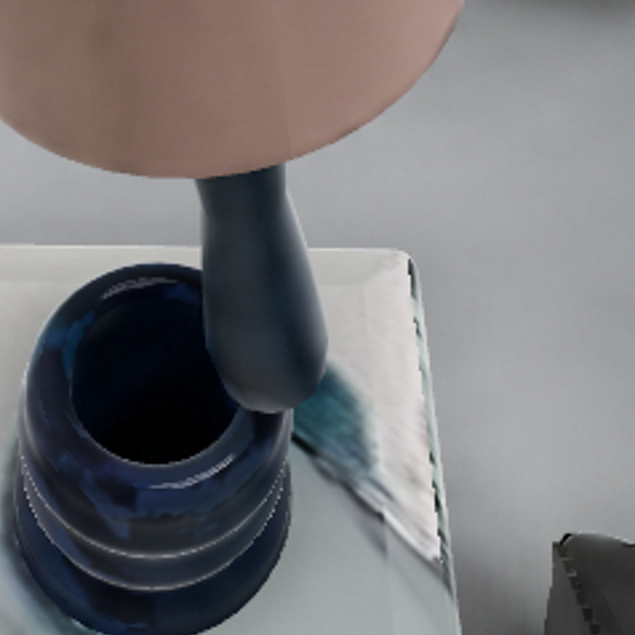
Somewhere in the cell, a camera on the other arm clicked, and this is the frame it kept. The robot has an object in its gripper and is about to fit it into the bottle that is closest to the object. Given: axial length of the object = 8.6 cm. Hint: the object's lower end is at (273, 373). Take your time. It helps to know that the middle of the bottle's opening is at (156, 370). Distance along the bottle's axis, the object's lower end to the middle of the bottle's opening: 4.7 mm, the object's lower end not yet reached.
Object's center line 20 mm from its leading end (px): (221, 64)
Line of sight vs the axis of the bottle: 26°
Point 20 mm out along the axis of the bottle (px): (165, 94)
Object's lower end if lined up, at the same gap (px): (158, 316)
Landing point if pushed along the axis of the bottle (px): (266, 425)

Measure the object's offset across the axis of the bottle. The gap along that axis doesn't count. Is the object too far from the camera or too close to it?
Too close to the camera, by 2 mm.

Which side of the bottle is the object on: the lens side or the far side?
the lens side

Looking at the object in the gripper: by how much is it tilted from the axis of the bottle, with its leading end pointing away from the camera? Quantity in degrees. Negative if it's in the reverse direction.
0
